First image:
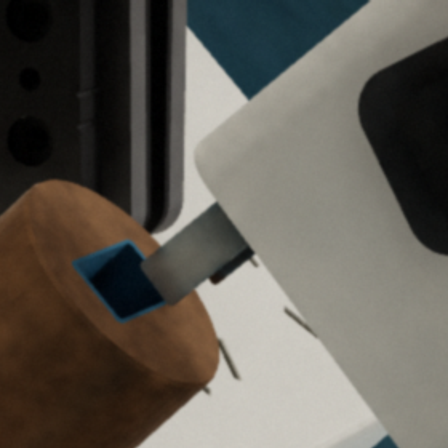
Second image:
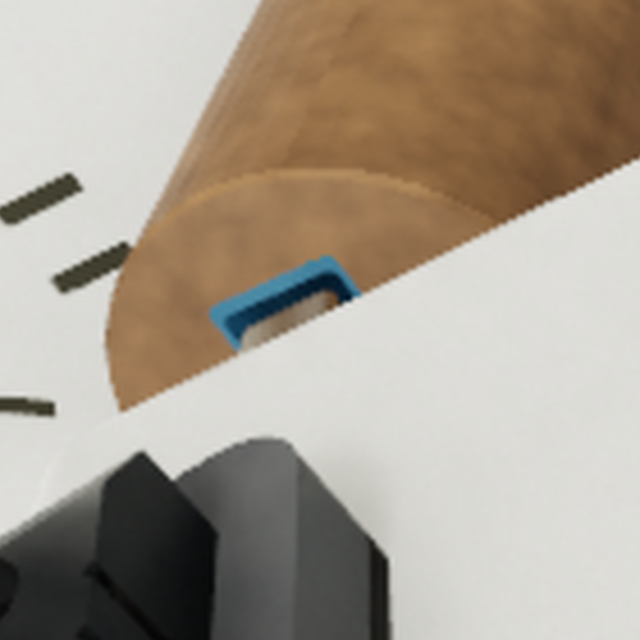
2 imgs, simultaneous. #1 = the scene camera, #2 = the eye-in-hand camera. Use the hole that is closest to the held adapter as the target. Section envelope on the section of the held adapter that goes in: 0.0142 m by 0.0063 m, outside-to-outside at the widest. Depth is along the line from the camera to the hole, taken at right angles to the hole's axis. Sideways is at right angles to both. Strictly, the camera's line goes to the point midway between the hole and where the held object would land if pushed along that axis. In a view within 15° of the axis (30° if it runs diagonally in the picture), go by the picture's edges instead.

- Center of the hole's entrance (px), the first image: (125, 280)
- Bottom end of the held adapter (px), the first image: (177, 275)
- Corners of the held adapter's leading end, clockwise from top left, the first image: (136, 265), (186, 242), (217, 285), (168, 309)
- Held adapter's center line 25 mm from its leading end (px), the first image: (330, 152)
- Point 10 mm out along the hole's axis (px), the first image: (183, 227)
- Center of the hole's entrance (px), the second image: (356, 397)
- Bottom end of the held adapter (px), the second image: (359, 394)
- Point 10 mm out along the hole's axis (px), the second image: (313, 504)
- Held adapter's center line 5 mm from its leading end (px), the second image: (345, 450)
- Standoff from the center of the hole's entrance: 5 mm
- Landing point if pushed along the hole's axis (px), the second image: (378, 347)
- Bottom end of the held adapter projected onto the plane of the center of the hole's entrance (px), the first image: (151, 299)
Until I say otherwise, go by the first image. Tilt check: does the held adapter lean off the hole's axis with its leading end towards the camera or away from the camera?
Away
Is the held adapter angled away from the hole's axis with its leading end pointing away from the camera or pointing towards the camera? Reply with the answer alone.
Away
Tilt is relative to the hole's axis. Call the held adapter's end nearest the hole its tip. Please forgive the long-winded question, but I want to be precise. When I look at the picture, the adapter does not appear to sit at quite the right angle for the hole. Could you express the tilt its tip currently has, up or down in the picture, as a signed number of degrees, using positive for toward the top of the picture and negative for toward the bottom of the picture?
+3°
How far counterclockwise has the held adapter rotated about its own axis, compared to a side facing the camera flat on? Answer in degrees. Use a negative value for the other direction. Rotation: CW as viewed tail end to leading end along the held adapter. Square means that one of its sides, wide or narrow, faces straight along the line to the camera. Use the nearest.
-6
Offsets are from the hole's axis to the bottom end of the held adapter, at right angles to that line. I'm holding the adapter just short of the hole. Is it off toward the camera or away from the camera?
It's off away from the camera.
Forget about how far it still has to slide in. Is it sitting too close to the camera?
No
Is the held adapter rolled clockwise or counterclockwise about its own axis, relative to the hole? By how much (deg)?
0°
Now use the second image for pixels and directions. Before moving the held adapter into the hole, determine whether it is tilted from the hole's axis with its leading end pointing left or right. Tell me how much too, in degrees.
Left, 4°
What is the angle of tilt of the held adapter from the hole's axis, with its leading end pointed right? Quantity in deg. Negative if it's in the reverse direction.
-4
